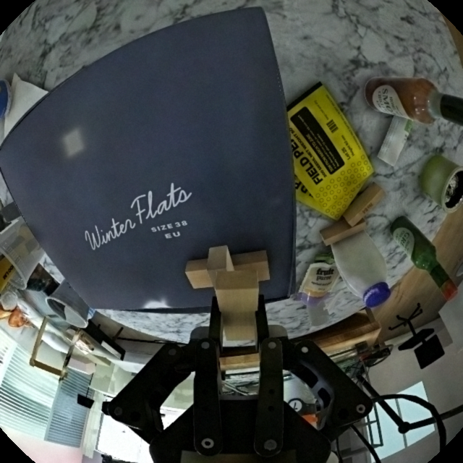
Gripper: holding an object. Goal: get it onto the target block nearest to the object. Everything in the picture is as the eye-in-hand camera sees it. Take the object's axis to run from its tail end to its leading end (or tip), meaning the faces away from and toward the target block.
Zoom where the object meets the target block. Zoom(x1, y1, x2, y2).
zoom(150, 230, 290, 370)
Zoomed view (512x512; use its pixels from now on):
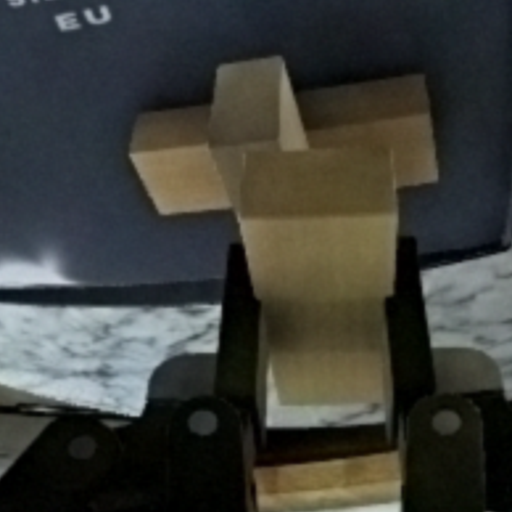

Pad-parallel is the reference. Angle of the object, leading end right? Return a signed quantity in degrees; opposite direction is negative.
0

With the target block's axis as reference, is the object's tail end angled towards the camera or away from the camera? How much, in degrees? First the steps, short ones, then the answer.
Leading end at (325, 269)
10 mm back along its center line: (326, 311)
If it were straight, that would be at (326, 310)
The difference has a component of 0.5 px away from the camera
At about 2.58 px/mm, that's 0.5 / 2.58 = 0.2 mm
Its tail end leans asin(0.2 / 10) = 1° that way, so its leading end points towards the camera
=> Away, 1°

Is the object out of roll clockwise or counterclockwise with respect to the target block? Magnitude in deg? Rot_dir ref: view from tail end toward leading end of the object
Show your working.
Across its leading end, its midline runs from (264, 271) to (387, 267)
Matched to the target block, that would run from (266, 276) to (386, 262)
So it's rolled about 8° clockwise
=> Clockwise, 8°

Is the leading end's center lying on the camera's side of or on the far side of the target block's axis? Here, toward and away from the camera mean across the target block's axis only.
Camera's side

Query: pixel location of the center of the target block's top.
(284, 254)

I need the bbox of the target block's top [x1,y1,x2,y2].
[212, 141, 340, 333]

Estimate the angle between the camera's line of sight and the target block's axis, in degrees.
55°

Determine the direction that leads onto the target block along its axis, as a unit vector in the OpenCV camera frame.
[0.01, -0.59, 0.81]

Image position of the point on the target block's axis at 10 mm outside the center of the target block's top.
(283, 290)

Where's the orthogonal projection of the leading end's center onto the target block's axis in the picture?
(283, 299)

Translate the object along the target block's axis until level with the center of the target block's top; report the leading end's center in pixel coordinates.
(325, 222)
